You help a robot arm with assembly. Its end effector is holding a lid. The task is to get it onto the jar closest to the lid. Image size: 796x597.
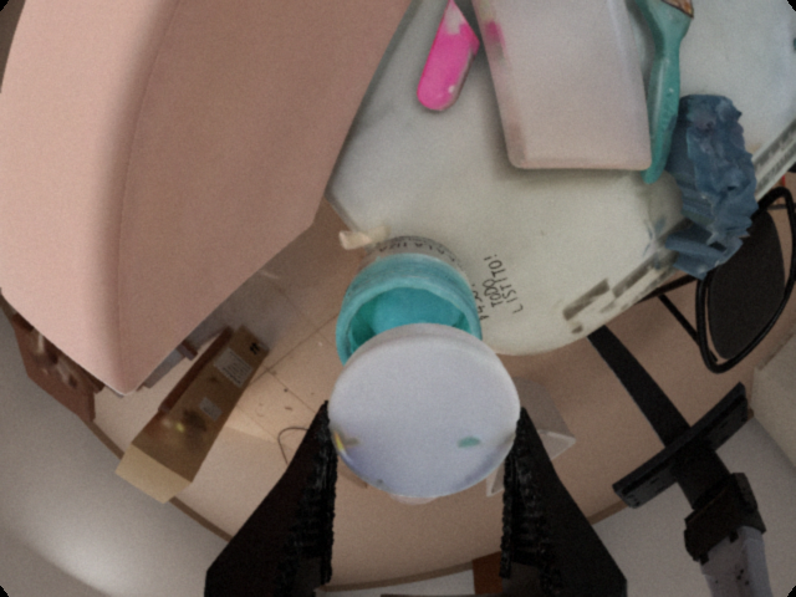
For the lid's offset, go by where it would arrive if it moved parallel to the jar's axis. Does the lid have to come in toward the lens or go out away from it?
in
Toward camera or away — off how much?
7.8 mm away from the camera.
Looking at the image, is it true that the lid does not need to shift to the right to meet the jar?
Yes
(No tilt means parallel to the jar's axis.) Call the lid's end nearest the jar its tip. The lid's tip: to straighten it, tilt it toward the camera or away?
Toward, by 13°.
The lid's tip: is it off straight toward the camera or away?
Away, by 13°.
